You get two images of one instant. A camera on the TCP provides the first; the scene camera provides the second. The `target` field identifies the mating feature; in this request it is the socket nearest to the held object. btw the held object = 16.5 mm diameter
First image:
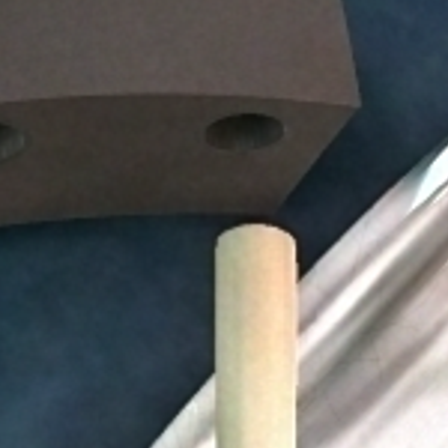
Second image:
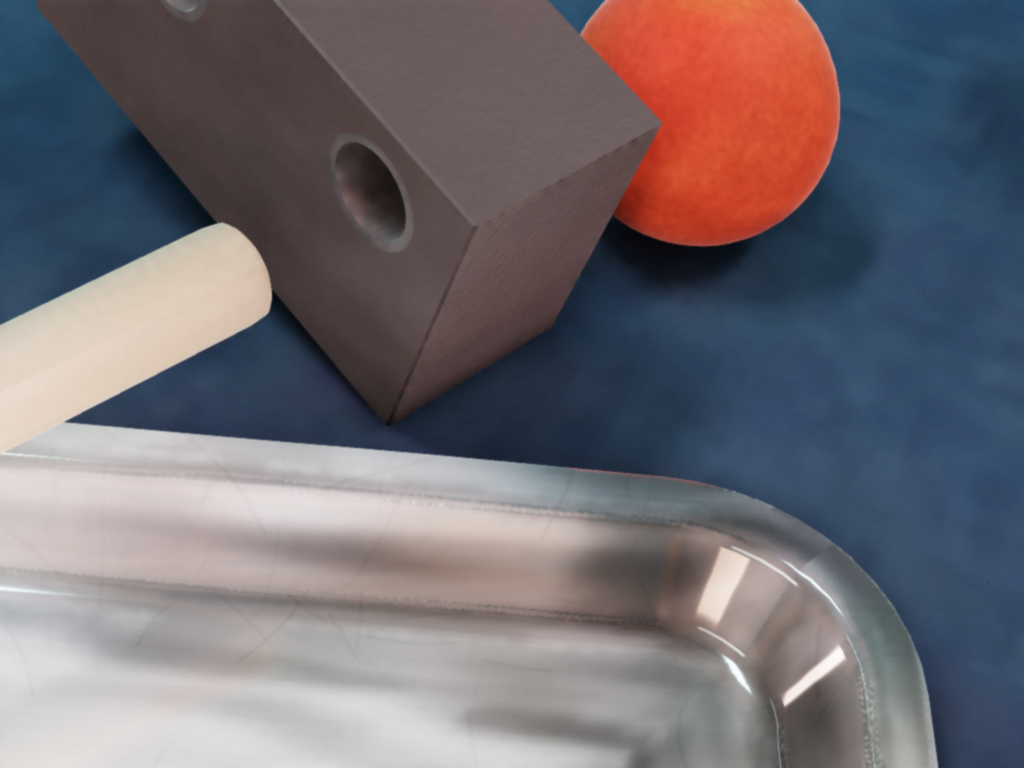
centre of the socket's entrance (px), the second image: (369, 192)
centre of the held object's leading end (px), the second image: (252, 264)
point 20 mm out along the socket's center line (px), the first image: (252, 212)
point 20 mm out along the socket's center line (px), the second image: (271, 244)
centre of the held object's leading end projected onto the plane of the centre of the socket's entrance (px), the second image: (370, 202)
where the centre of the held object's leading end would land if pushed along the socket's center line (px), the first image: (245, 137)
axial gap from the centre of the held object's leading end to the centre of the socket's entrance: 24 mm
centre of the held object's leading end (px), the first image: (255, 231)

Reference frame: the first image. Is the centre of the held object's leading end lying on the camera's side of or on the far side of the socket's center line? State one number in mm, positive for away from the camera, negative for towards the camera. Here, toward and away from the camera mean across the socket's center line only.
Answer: 2

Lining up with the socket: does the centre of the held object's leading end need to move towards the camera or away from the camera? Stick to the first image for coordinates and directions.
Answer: towards

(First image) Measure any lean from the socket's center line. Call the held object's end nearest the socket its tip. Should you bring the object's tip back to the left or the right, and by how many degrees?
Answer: The left, 5.1°

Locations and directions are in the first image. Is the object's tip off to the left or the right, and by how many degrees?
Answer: The right, 5.1°
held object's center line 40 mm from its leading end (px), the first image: (255, 416)

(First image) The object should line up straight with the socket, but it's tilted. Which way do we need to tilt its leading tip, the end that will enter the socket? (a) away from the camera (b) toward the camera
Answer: a

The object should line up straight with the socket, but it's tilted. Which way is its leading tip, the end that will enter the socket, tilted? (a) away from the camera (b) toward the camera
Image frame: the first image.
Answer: b
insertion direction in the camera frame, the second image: [0.72, -0.45, 0.52]
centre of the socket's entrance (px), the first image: (244, 133)

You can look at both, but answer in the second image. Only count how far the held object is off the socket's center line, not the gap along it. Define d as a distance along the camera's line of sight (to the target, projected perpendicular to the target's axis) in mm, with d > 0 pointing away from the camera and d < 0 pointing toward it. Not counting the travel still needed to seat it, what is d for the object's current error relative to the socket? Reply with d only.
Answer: 1
